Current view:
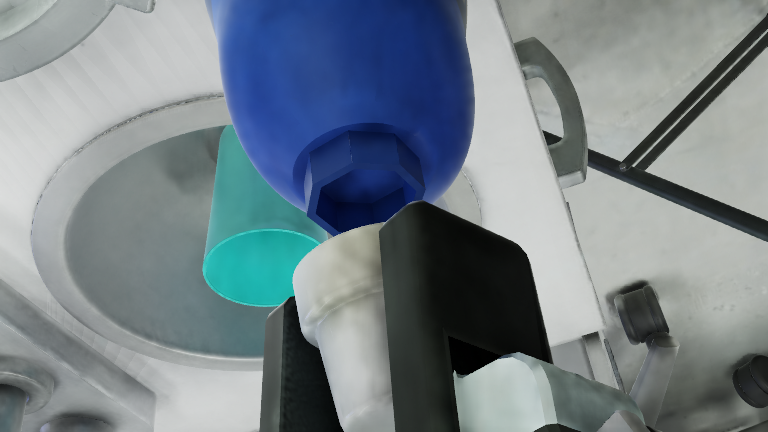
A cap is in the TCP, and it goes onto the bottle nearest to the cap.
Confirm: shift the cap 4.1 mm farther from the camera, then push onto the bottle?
No. Tilt the cap's back end 6 deg left and 10 deg closer to the camera, pivoting on its leading end. Then make that move, and guide it straight on.
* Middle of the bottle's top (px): (365, 202)
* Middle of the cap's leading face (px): (375, 264)
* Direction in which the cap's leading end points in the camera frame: [-0.22, -0.84, 0.50]
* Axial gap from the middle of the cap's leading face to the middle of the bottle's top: 15.4 mm
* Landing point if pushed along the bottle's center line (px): (365, 186)
